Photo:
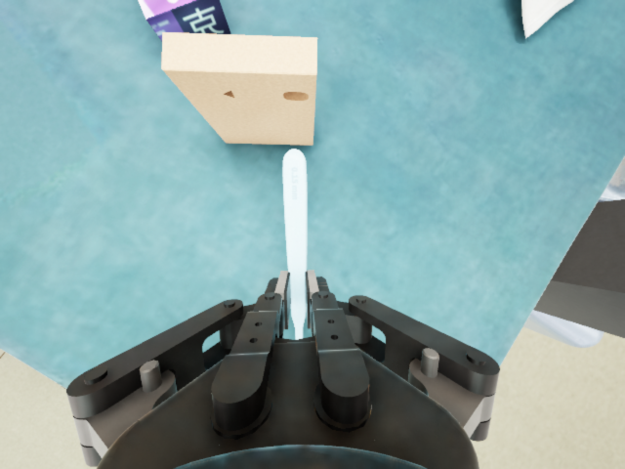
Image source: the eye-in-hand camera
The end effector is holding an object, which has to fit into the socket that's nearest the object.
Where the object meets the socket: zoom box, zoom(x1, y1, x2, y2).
zoom(220, 80, 420, 280)
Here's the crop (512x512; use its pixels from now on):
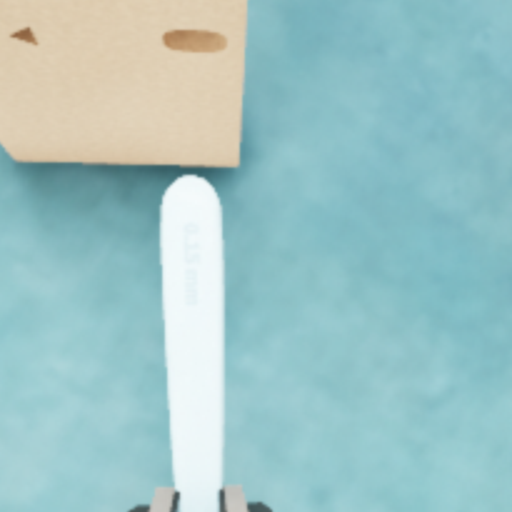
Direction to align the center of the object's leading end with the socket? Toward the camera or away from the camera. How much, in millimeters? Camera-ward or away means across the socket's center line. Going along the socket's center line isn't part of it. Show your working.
Leading end at [191, 176], socket at [195, 41]
Gap along the axis ≈ 33.4 mm
Pushed straight in, it lands at [193, 42]
Its miss has a component of 0.9 px away from the camera
Scale that way ≈ 2.54 px/mm
Offset = 0.9 / 2.54 = 0.4 mm
=> toward, 0.4 mm
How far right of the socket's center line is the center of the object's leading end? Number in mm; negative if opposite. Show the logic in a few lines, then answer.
Leading end at [191, 176], socket at [195, 41]
Gap along the axis ≈ 33.4 mm
Pushed straight in, it lands at [193, 42]
Its miss has a component of 1.4 px left
Scale that way ≈ 4.06 px/mm
Offset = 1.4 / 4.06 = 0.3 mm
=> -0.3
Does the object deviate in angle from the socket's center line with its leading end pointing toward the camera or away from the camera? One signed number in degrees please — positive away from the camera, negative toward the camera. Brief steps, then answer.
If it were straight, the object would be seen about 68° from end-on
It's seen about 78° from end-on
Its back end leans 78 - 68 = 10° away from the camera, so its leading end points toward the camera
=> -10
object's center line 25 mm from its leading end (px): [191, 279]
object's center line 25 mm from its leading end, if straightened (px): [189, 276]
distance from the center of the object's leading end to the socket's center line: 0.5 mm
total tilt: 10°
